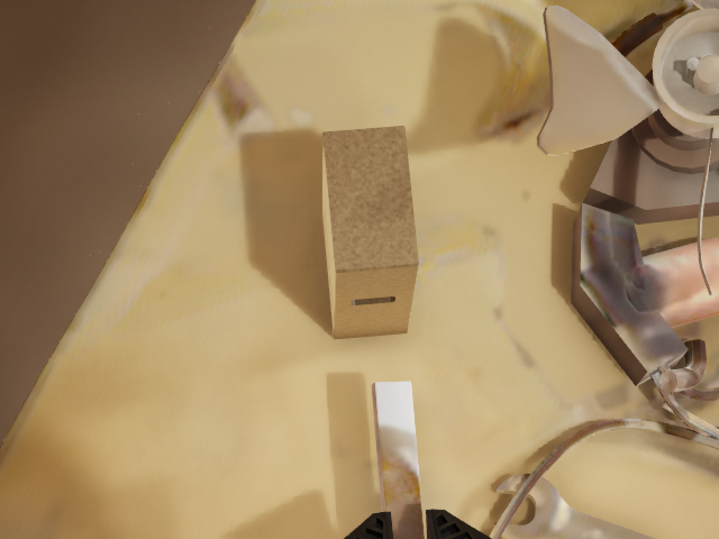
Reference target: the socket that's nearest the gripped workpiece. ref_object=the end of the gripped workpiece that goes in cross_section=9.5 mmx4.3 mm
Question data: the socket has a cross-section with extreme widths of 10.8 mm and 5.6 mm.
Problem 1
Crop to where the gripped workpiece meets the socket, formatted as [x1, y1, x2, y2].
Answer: [240, 229, 550, 539]
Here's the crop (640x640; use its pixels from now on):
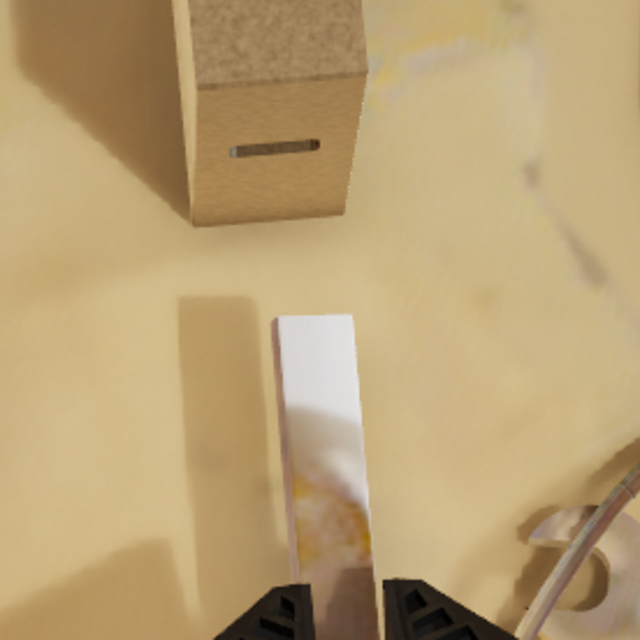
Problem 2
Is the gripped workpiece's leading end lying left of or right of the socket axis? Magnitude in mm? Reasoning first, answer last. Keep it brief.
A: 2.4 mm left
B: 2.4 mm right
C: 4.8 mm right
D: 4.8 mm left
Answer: Leading end at (311, 318), socket at (274, 148)
Gap along the axis ≈ 20.2 mm
Pushed straight in, it lands at (295, 153)
Its miss has a component of 20.1 px right
Scale that way ≈ 8.45 px/mm
Offset = 20.1 / 8.45 = 2.4 mm
So: B
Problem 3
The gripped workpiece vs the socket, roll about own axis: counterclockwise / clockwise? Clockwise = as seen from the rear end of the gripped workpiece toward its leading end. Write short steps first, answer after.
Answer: Across its leading end, its midline runs from (272, 320) to (349, 317)
Matched to the socket, that would run from (271, 321) to (350, 315)
So it's rolled about 11° clockwise
So: Clockwise
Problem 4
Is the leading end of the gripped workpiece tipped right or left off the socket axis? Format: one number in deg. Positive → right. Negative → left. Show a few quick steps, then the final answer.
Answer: Leading end at (311, 318)
30 mm back along its center line: (333, 572)
If it were straight, that would be at (335, 571)
The difference has a component of 2.0 px left
At about 8.65 px/mm, that's 2.0 / 8.65 = 0.2 mm
Its rear end leans asin(0.2 / 30) = 0° that way
So: 0
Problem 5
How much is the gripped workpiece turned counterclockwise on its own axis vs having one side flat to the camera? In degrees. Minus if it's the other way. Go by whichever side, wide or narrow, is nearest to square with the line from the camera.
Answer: -14
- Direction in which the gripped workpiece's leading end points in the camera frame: [-0.08, -0.96, 0.26]
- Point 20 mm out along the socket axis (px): (290, 313)
